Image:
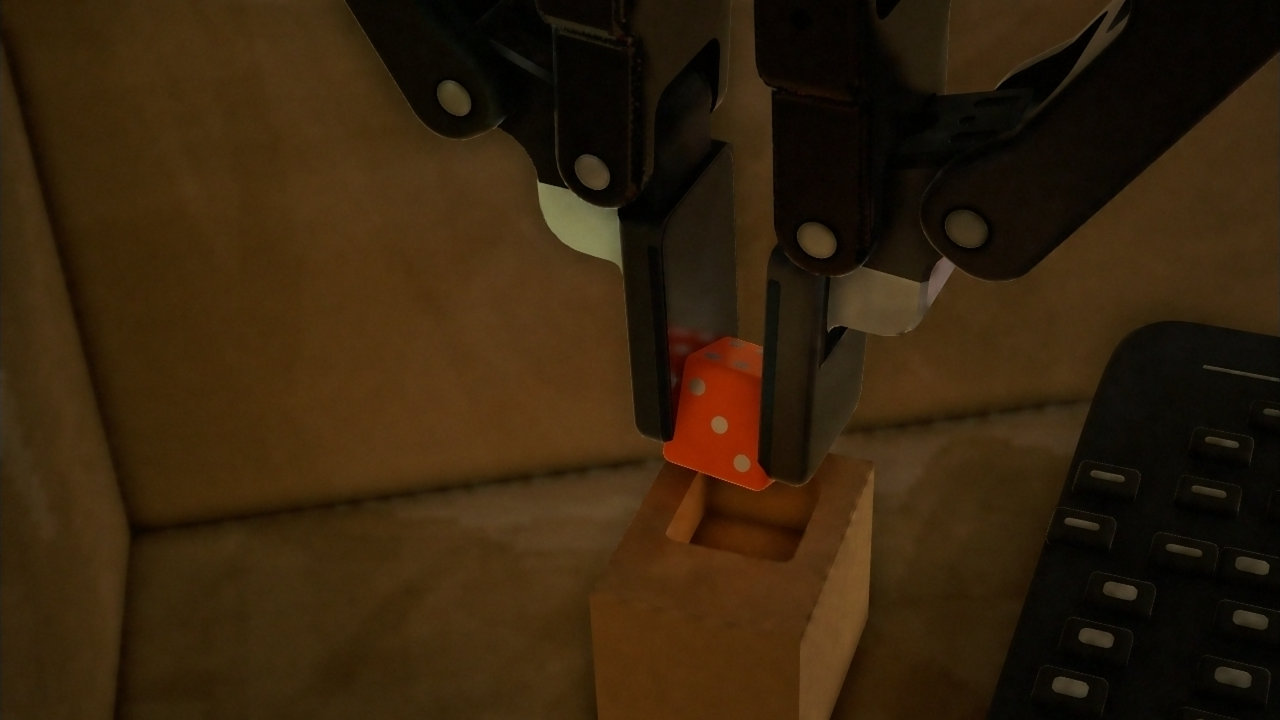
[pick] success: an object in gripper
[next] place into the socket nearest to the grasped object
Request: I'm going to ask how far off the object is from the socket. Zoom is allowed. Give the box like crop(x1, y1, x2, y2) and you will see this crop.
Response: crop(610, 300, 920, 610)
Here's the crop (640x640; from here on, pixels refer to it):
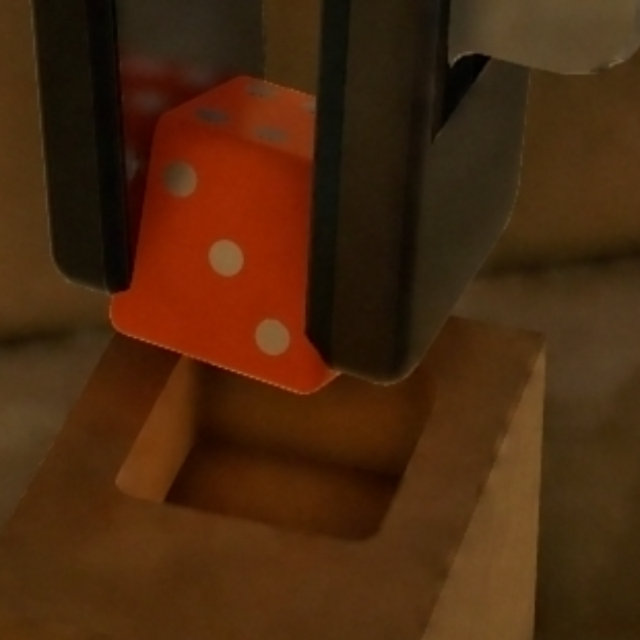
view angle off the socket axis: 50 degrees

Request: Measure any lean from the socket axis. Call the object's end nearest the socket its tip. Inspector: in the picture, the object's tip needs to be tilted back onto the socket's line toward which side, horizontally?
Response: Right

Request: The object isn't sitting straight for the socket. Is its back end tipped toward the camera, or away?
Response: Away

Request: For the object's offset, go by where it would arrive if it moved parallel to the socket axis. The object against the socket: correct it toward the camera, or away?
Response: toward the camera
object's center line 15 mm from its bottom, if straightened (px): [247, 153]

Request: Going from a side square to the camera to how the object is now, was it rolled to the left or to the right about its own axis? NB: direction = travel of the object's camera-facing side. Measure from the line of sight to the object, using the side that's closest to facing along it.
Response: left
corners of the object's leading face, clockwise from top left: [98, 332], [193, 276], [397, 344], [312, 405]
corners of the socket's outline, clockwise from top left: [194, 330], [446, 378], [372, 546], [108, 491]
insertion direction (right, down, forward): [0.04, 0.82, 0.57]

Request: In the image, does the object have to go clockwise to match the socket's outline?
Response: No.

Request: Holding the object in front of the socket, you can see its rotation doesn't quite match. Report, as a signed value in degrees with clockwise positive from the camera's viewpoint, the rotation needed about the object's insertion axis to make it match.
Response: -7 degrees
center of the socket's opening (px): [280, 434]
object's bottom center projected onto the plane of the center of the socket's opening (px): [251, 387]
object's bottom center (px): [250, 338]
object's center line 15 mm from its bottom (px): [293, 125]
